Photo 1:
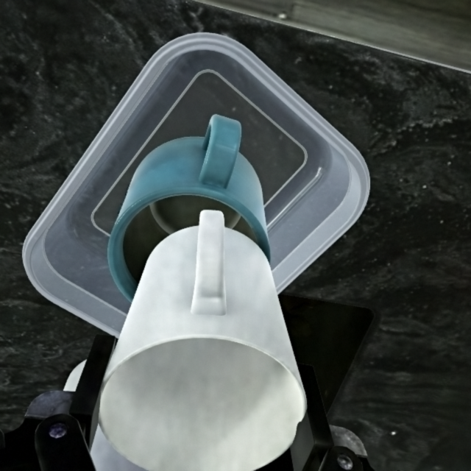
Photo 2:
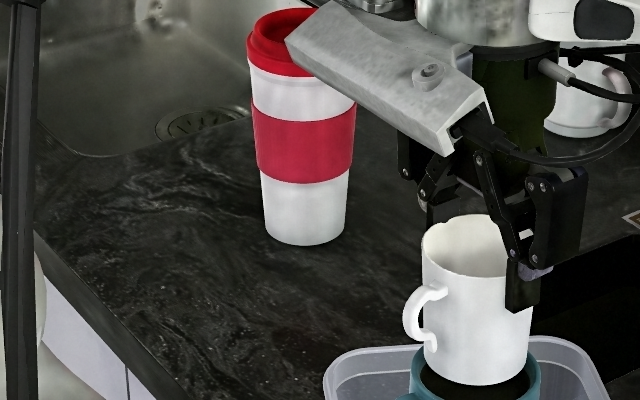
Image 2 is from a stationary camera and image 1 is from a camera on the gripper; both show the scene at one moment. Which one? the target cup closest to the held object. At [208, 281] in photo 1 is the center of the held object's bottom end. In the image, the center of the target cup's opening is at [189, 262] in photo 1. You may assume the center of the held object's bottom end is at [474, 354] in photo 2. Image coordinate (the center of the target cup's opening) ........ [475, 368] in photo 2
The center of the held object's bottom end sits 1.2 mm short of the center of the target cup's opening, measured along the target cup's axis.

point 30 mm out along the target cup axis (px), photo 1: [185, 299]
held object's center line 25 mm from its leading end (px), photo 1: [206, 311]
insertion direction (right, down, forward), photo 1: [-0.03, -0.48, 0.88]
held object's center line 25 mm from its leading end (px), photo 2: [476, 322]
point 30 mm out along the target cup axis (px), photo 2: [478, 330]
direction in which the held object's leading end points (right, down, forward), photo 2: [0.01, 0.86, 0.51]
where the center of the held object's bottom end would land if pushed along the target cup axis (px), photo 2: [474, 355]
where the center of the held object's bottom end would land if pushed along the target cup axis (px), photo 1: [208, 279]

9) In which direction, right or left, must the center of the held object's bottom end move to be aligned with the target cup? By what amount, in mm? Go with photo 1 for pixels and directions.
10.0 mm left

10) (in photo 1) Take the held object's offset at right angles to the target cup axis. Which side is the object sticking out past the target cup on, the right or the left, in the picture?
right

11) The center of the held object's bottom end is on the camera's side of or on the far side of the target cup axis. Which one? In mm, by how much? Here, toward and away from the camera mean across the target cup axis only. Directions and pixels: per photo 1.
9.7 mm to the far side

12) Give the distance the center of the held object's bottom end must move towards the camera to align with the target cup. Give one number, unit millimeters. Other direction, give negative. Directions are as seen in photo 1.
9.7
